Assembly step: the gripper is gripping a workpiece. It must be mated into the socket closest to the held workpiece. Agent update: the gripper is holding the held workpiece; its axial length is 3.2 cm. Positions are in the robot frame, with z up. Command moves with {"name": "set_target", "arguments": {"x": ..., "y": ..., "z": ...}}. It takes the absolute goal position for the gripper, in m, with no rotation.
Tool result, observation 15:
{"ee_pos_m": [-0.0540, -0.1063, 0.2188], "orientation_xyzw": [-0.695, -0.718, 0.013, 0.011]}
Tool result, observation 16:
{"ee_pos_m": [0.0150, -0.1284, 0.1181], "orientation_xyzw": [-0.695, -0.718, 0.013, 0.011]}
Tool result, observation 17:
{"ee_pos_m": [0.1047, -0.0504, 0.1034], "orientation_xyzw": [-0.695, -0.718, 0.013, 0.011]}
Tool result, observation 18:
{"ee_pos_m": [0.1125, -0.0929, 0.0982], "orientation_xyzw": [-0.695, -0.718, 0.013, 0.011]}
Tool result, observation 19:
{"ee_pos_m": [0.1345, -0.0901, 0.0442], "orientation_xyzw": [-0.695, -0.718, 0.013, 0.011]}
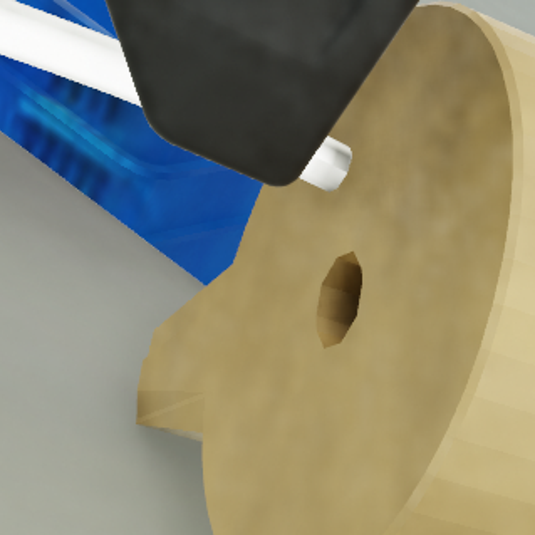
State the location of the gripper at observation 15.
[-0.0540, -0.1063, 0.2188]
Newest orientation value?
[-0.695, -0.718, 0.013, 0.011]
